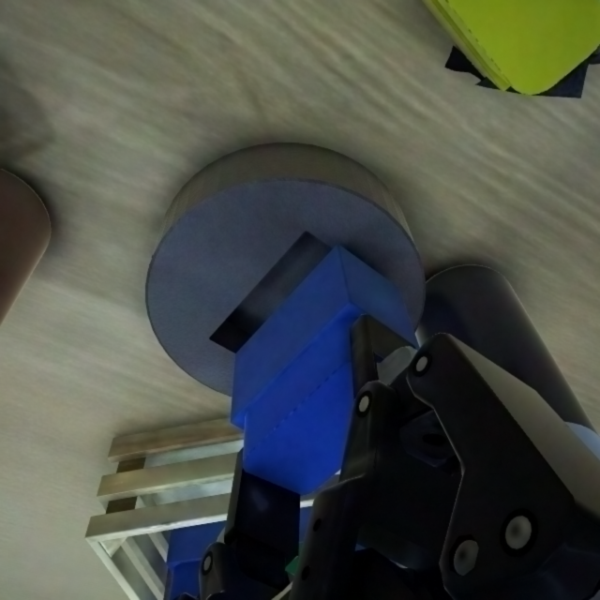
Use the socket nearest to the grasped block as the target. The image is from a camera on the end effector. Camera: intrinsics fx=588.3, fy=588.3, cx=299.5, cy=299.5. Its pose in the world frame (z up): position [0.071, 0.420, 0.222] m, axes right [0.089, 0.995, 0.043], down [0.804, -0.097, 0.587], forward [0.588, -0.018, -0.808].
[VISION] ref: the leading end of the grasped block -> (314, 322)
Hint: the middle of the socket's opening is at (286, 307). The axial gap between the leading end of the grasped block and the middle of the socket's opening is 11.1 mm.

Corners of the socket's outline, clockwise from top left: (305, 230), (370, 274), (271, 373), (208, 338)
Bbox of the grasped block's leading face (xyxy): [234, 243, 399, 390]
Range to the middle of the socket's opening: 23.6 cm
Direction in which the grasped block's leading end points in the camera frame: [-0.05, -0.54, 0.84]
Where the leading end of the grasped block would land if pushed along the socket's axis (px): (312, 305)

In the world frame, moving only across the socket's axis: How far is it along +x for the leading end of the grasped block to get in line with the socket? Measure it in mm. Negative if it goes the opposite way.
-0.2

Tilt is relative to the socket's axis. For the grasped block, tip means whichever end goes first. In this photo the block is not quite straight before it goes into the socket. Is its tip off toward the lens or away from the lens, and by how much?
Away from the lens, 3.1°

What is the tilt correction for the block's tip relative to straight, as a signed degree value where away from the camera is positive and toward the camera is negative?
-3.1°

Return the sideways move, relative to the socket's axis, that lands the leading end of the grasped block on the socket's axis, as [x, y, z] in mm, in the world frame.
[-0.2, -10.4, 0.0]

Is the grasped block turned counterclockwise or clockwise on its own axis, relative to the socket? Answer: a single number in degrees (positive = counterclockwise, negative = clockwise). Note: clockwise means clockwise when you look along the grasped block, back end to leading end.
-0.5

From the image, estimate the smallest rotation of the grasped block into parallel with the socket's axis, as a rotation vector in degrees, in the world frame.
[0, 3, 0]

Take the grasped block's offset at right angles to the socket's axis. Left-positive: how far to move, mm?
10.4 mm

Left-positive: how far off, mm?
-10.4 mm

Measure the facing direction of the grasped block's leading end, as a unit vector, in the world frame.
[0.05, -0.01, -1.00]
